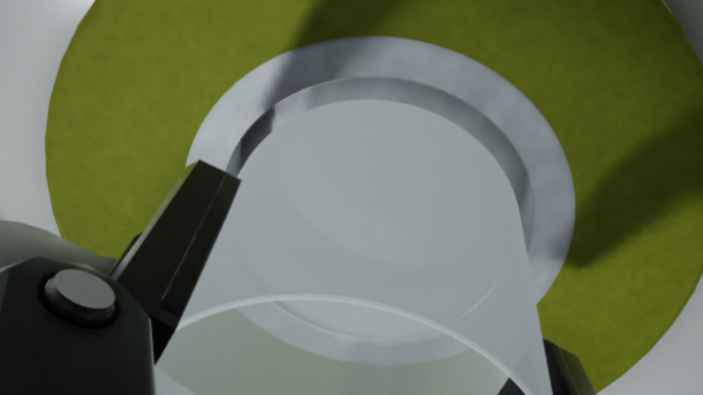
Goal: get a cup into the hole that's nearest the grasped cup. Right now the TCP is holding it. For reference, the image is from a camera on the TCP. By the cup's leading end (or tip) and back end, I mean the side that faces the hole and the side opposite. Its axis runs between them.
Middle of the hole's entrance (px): (376, 219)
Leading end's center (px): (374, 229)
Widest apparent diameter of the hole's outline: 314 px
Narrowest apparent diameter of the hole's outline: 260 px
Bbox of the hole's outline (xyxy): [221, 76, 535, 338]
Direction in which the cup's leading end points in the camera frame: [0.10, -0.47, 0.87]
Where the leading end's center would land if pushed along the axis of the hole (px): (377, 207)

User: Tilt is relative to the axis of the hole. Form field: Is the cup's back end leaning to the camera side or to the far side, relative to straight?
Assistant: The back end leans 2° to the camera side.

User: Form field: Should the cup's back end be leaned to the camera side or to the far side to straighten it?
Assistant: The back end should be leaned 2° to the far side.

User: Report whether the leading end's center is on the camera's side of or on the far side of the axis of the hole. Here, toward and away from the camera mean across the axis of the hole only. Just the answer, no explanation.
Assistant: Camera's side

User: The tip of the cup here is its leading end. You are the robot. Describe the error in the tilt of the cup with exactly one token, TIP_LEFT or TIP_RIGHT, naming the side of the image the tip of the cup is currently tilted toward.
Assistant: TIP_RIGHT

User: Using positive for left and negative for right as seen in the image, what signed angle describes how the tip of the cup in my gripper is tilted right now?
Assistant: -2°
